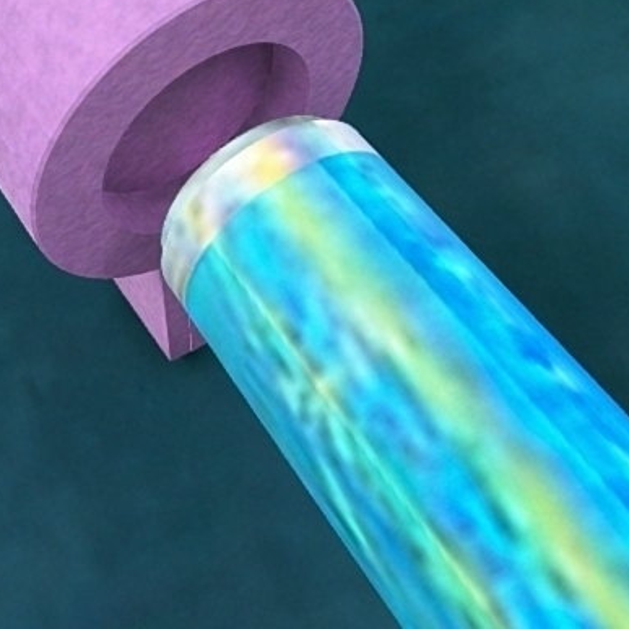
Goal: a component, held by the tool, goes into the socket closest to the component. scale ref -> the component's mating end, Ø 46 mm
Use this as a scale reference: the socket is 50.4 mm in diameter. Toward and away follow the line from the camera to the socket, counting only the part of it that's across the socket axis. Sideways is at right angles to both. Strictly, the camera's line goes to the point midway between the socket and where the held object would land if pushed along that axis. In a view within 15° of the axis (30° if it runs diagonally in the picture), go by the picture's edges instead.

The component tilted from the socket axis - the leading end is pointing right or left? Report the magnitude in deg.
1° right
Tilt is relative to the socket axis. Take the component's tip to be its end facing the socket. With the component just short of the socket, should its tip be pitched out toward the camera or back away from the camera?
Out toward the camera
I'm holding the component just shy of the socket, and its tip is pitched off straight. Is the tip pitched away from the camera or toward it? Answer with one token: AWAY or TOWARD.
AWAY
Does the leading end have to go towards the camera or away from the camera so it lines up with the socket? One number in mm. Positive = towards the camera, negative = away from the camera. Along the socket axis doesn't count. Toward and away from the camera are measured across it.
-0.5
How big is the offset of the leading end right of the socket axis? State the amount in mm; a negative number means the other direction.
-0.4
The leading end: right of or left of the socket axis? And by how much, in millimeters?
0.4 mm left
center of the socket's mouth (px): x=211, y=145
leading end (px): x=251, y=195
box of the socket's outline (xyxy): [101, 43, 310, 233]
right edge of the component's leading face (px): x=334, y=127
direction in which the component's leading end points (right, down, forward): [-0.53, -0.68, 0.50]
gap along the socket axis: 14.9 mm
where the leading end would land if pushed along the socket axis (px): x=208, y=145
